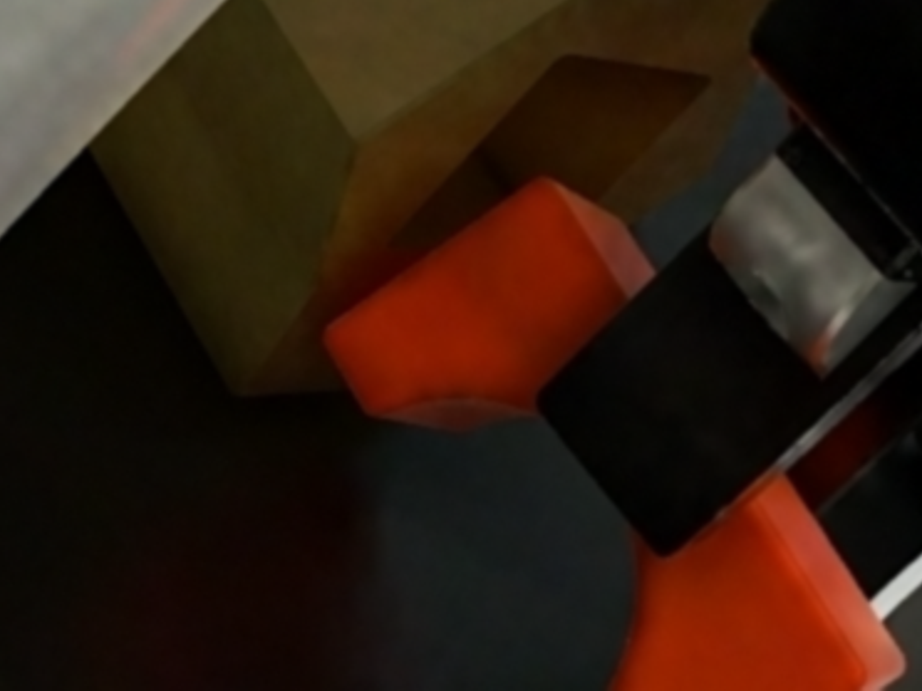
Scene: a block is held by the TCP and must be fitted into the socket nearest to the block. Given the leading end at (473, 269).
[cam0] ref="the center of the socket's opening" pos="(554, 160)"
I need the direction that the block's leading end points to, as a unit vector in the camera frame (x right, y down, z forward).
[-0.52, -0.81, 0.29]
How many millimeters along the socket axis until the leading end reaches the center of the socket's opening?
4.1 mm
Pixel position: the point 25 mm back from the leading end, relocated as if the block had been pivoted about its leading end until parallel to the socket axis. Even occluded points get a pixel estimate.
(592, 450)
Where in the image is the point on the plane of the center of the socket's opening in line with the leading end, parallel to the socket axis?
(455, 241)
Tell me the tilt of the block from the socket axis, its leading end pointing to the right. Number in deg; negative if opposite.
2
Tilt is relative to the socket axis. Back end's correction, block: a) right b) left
a
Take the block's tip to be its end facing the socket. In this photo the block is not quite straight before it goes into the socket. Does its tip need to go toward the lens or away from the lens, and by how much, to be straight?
Away from the lens, 6°
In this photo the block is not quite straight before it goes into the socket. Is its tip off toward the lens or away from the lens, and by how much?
Toward the lens, 6°
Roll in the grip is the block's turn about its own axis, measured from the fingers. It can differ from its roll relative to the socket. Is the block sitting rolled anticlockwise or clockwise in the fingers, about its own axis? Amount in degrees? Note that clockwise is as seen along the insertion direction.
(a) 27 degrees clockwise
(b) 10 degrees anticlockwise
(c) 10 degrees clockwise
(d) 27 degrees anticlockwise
c
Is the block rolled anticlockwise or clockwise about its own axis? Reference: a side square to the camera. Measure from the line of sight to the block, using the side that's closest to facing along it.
anticlockwise
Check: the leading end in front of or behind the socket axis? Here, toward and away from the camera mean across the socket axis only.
behind
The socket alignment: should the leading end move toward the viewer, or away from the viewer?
toward
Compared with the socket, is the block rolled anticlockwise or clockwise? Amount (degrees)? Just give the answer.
clockwise, 19 degrees
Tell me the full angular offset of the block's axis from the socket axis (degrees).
7 degrees
